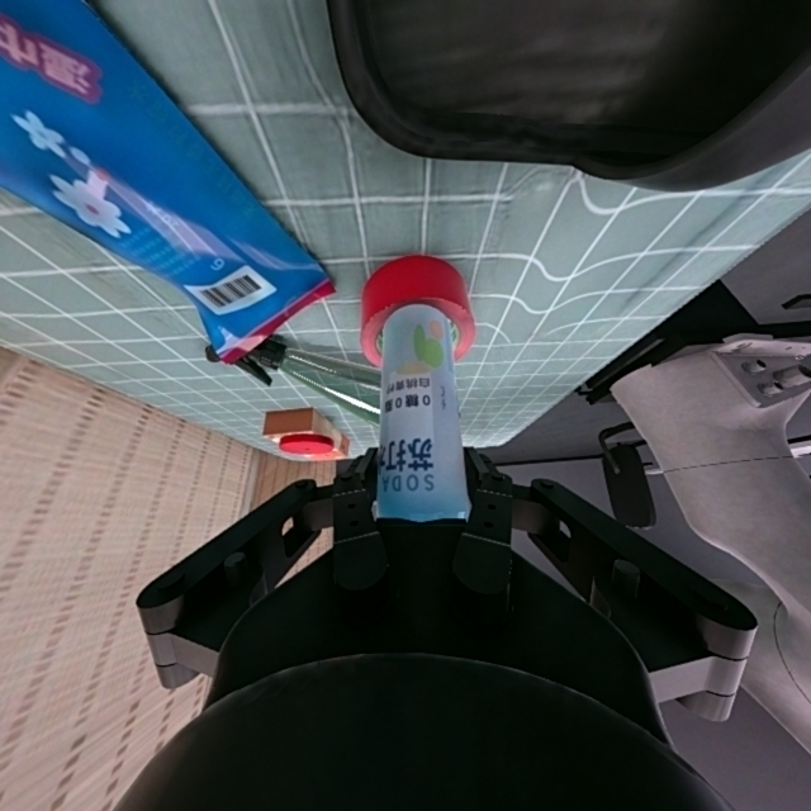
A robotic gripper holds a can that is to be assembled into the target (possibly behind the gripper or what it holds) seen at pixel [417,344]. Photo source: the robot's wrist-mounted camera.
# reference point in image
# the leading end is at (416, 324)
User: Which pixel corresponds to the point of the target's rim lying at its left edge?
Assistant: (377, 349)

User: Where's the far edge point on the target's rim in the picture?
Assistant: (420, 366)

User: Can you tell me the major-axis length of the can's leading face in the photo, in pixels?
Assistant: 57 px

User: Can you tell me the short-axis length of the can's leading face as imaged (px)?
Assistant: 39 px

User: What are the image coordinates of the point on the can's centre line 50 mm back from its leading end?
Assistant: (418, 381)

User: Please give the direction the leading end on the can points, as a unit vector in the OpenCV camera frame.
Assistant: [-0.01, -0.92, 0.38]

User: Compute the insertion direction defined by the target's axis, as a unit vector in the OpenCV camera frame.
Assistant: [-0.07, -0.91, 0.41]

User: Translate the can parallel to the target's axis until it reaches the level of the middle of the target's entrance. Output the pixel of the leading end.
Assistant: (416, 321)

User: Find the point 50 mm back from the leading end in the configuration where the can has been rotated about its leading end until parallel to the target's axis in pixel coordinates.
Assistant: (422, 380)

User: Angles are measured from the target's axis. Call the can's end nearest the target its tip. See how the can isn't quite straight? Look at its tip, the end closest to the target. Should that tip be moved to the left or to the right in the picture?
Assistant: Left

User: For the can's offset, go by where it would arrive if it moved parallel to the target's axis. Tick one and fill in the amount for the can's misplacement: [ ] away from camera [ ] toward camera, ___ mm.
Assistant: Toward camera, 28.6 mm

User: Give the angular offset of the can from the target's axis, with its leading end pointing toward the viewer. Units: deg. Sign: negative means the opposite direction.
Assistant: 1.1

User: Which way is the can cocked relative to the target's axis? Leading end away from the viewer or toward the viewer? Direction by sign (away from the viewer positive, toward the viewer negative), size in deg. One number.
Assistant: -1.1
